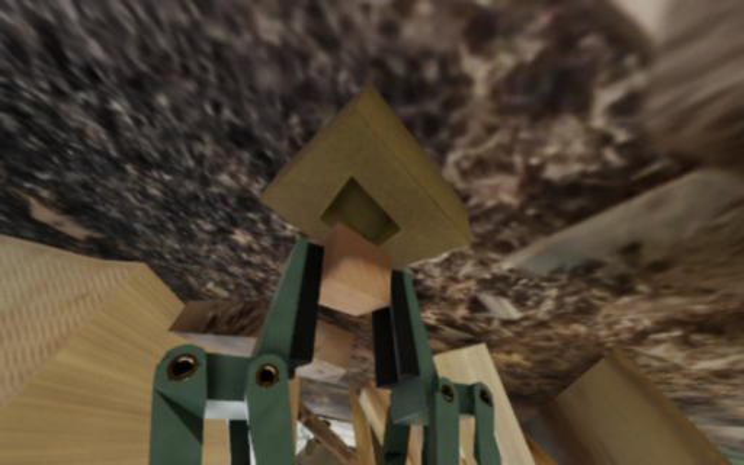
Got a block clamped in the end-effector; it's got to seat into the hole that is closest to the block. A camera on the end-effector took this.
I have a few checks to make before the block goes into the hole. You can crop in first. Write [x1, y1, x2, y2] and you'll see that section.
[250, 120, 450, 320]
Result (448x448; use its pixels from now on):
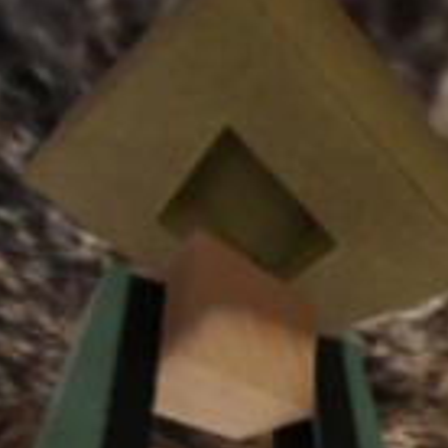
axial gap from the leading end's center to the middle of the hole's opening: 0.0160 m
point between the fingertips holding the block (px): (223, 334)
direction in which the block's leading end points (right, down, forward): [0.09, -0.84, 0.53]
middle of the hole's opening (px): (246, 229)
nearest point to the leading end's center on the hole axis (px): (232, 279)
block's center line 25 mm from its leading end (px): (213, 401)
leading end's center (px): (228, 297)
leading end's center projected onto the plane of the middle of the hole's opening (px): (242, 247)
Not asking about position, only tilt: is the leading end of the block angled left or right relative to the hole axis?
left
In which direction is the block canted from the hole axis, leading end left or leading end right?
left
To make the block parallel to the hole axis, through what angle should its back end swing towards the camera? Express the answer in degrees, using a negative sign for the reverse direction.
+8
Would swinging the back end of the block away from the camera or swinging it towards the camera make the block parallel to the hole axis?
towards
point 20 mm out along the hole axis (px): (228, 293)
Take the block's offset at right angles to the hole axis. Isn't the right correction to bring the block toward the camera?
Yes
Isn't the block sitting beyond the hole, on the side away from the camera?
Yes
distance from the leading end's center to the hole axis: 0.0072 m
